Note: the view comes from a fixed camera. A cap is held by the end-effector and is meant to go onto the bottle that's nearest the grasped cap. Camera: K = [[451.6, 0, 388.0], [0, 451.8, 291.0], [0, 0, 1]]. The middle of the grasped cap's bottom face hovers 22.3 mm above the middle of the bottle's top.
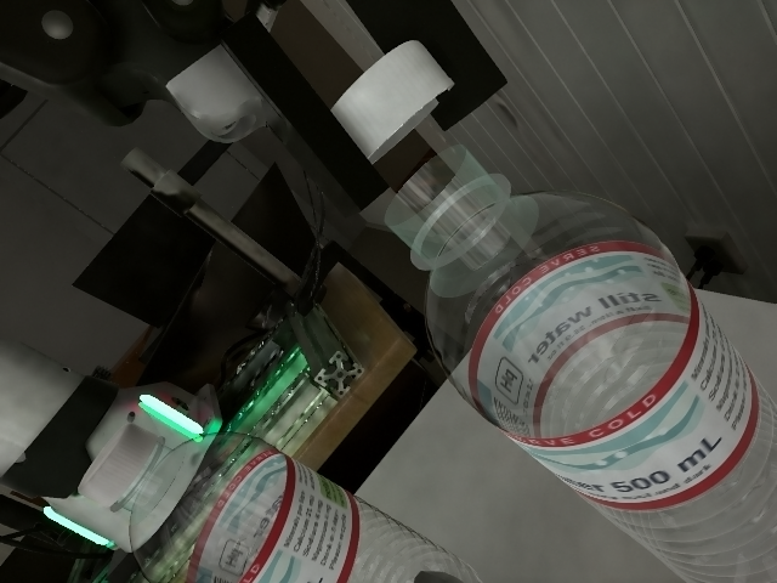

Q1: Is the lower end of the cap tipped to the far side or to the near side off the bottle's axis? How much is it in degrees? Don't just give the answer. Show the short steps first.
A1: If it were straight, the cap would be seen about 79° from end-on
It's seen about 94° from end-on
Its top leans 94 - 79 = 15° to the far side, so its lower end points to the near side
=> 15 deg to the near side

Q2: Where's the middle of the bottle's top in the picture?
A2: [455, 218]

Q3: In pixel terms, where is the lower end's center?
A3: [402, 132]

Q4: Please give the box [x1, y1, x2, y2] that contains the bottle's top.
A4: [409, 173, 507, 267]

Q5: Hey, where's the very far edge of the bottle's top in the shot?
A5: [441, 202]

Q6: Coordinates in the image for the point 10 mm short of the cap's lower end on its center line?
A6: [371, 93]

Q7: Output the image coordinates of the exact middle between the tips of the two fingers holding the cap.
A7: [419, 158]

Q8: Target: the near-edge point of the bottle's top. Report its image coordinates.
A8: [472, 239]

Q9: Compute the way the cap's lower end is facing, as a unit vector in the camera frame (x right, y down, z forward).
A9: [0.65, 0.74, 0.16]

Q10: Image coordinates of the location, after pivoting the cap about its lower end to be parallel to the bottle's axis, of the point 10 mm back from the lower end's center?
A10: [368, 95]

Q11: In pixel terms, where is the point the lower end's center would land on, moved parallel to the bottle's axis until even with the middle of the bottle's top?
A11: [468, 205]
